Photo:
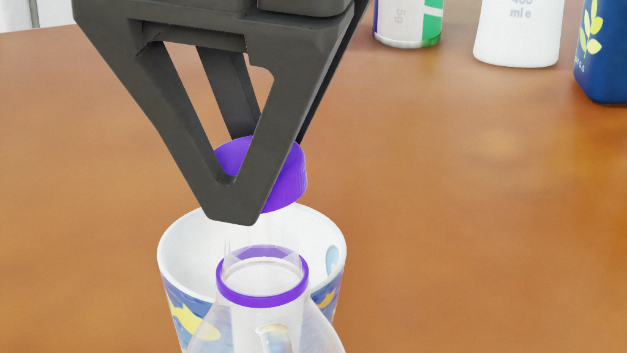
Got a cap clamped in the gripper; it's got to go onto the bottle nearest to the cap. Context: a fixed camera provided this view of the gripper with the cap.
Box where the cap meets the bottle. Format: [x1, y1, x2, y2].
[190, 140, 370, 320]
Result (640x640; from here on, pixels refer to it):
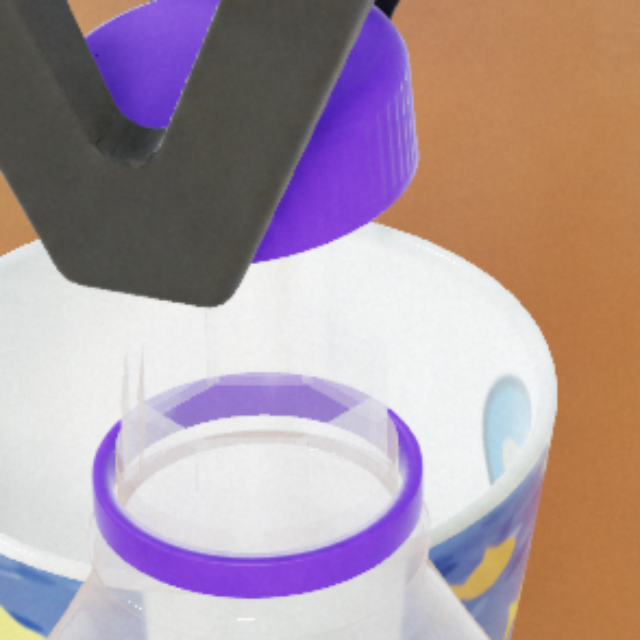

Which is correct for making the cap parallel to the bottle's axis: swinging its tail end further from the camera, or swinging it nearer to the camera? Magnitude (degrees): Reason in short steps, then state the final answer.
Bottom at (243, 176)
10 mm back along its center line: (226, 72)
If it were straight, that would be at (241, 73)
The difference has a component of 2.1 px further from the camera
At about 6.02 px/mm, that's 2.1 / 6.02 = 0.3 mm
Its tail end leans asin(0.3 / 10) = 2° that way, so its bottom points nearer to the camera
Answer: nearer, 2°

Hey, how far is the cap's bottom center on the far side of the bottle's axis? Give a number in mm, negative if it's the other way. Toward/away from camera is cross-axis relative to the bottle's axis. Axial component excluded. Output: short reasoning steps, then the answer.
Bottom at (243, 176), bottle at (255, 370)
Gap along the axis ≈ 19.8 mm
Pushed straight on, it lands at (248, 372)
Its miss has a component of 1.3 px nearer to the camera
Scale that way ≈ 6.54 px/mm
Offset = 1.3 / 6.54 = 0.2 mm
Answer: -0.2
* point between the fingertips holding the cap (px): (210, 194)
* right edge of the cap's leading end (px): (418, 153)
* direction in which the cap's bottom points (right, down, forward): [0.12, 0.87, 0.48]
